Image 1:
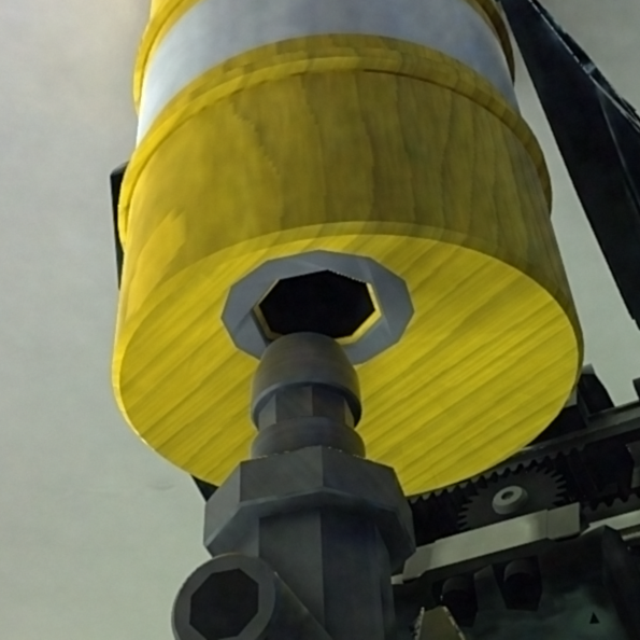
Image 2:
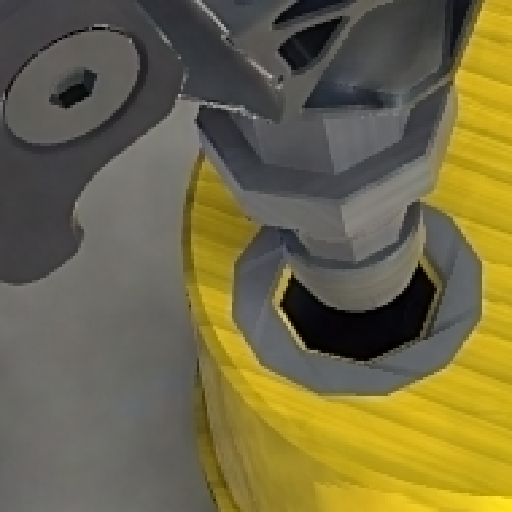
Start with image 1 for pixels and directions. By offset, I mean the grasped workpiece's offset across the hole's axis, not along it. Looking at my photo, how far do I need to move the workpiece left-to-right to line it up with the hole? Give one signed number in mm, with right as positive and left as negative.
+1.8 mm
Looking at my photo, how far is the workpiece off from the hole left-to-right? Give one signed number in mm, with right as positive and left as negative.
-1.8 mm
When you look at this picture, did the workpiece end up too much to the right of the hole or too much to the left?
left
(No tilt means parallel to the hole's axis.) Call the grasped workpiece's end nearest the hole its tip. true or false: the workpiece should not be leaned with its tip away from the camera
true
